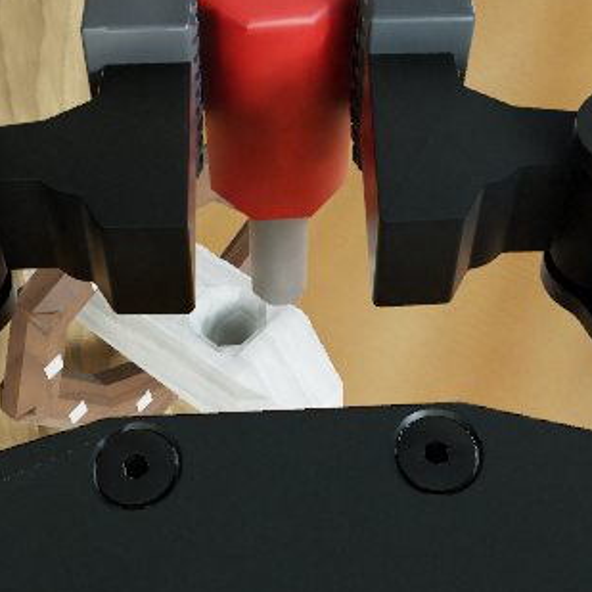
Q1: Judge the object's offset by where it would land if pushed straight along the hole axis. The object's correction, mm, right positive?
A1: -6.1 mm
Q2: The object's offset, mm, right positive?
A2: 6.1 mm
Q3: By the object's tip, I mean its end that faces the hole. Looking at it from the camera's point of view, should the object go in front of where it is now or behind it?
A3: behind
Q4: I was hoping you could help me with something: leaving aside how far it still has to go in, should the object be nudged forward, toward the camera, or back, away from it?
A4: back
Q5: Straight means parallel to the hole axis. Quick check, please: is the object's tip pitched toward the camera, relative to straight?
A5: No
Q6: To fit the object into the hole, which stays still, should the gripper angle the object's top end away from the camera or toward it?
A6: Angle the top end 11 degrees away from the camera.
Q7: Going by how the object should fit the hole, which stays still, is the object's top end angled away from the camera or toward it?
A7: The top end is angled 11 degrees toward the camera.
